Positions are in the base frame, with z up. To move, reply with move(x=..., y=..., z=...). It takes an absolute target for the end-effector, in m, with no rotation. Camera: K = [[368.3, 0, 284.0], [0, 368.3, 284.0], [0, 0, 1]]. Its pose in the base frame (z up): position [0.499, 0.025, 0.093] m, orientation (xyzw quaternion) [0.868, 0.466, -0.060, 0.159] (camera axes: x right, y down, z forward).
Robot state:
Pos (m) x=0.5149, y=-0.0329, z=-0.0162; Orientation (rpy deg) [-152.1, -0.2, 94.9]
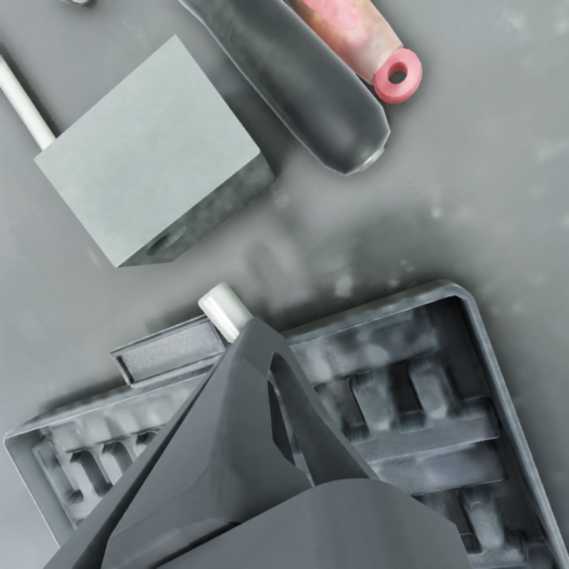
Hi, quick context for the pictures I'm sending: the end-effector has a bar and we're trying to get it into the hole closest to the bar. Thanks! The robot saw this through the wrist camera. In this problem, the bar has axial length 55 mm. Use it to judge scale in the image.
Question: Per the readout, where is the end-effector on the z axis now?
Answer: -0.0162 m
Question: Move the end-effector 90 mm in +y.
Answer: move(x=0.5149, y=0.0571, z=-0.0162)
